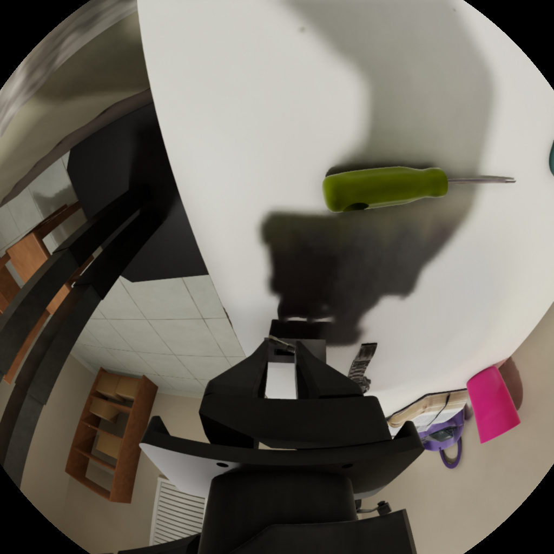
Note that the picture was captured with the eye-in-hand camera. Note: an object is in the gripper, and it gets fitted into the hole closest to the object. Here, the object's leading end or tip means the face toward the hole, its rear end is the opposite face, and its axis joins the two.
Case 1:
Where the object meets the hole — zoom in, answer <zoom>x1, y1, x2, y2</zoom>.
<zoom>230, 290, 330, 390</zoom>
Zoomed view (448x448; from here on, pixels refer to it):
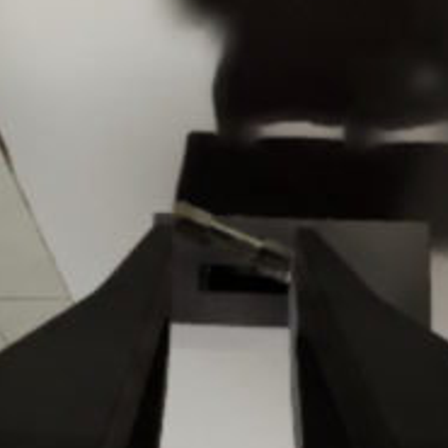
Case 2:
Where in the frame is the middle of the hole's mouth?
(273, 280)
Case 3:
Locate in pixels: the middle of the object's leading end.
(233, 255)
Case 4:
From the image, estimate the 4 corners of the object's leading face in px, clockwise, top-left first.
(180, 223), (294, 273), (287, 286), (173, 236)
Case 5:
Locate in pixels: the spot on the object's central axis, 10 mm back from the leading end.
(236, 233)
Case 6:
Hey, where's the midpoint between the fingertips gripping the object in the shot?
(232, 257)
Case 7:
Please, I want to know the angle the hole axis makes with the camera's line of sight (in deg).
13 degrees
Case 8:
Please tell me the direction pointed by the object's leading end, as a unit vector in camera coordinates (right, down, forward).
[-0.03, 0.61, 0.79]
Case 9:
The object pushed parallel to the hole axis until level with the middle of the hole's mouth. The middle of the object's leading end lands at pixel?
(232, 260)
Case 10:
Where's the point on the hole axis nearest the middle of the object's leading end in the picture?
(275, 275)
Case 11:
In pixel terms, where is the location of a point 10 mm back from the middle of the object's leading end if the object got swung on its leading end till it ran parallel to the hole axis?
(236, 239)
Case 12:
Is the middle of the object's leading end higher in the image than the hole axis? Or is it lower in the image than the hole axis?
higher
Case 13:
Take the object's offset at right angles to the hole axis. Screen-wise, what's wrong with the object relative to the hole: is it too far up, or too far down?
It's too far up on the screen.
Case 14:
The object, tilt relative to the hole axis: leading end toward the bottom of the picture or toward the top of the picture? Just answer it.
down
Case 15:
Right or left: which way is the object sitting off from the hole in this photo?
left
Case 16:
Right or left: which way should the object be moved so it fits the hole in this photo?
right
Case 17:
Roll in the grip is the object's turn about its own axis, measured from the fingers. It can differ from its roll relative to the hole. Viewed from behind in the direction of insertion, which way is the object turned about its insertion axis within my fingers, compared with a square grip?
Clockwise
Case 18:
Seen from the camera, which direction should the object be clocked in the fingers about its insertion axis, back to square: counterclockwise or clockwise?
counterclockwise
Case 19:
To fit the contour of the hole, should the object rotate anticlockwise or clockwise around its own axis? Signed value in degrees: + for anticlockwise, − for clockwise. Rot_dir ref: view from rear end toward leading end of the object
23
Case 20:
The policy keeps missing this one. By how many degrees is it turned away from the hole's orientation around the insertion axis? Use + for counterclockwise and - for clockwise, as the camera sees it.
-23°
